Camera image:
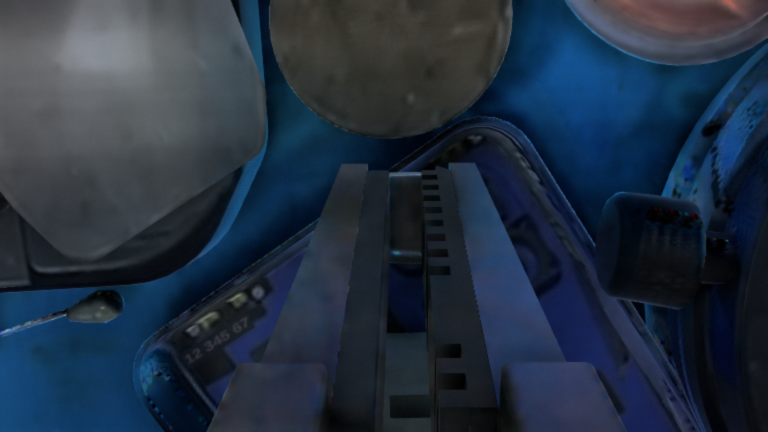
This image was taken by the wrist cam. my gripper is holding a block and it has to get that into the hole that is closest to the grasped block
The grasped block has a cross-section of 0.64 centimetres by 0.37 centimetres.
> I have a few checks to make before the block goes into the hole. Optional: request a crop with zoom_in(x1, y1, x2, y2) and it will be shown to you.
zoom_in(250, 82, 600, 432)
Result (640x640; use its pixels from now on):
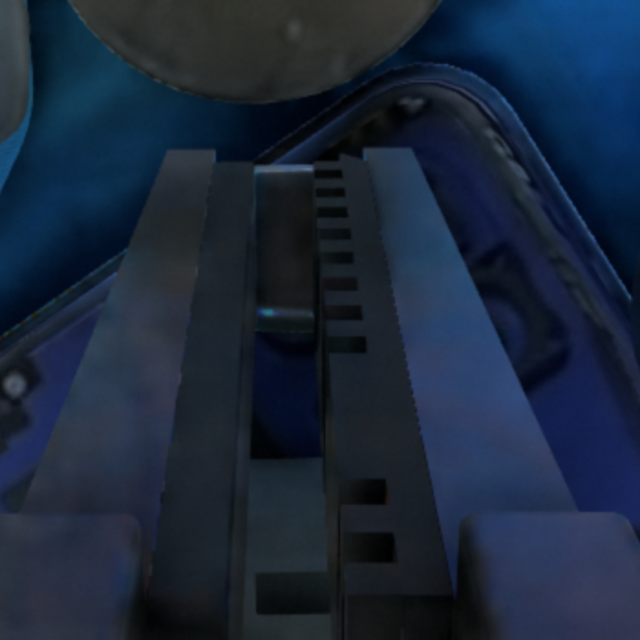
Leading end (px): (290, 329)
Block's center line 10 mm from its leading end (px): (290, 201)
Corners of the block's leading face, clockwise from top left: (246, 325), (326, 322), (335, 333), (252, 336)
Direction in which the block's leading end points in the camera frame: [0.00, 0.99, 0.17]
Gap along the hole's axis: 19.8 mm
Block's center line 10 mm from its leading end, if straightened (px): (287, 200)
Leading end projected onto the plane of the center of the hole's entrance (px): (296, 572)
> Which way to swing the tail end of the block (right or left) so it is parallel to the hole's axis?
Left
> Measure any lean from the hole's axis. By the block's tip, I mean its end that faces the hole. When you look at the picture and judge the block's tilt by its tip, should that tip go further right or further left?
The tip should go further right.
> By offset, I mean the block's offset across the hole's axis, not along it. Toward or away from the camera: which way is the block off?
Away from the camera
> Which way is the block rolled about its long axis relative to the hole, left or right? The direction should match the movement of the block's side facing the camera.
Right
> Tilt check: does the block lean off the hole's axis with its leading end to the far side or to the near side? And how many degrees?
Far side, 1 degree
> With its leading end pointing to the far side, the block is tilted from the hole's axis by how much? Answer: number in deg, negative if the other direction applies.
+1
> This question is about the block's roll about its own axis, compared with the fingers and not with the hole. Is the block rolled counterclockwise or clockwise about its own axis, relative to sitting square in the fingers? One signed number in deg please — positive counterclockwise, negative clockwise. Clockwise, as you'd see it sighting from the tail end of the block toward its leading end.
+9
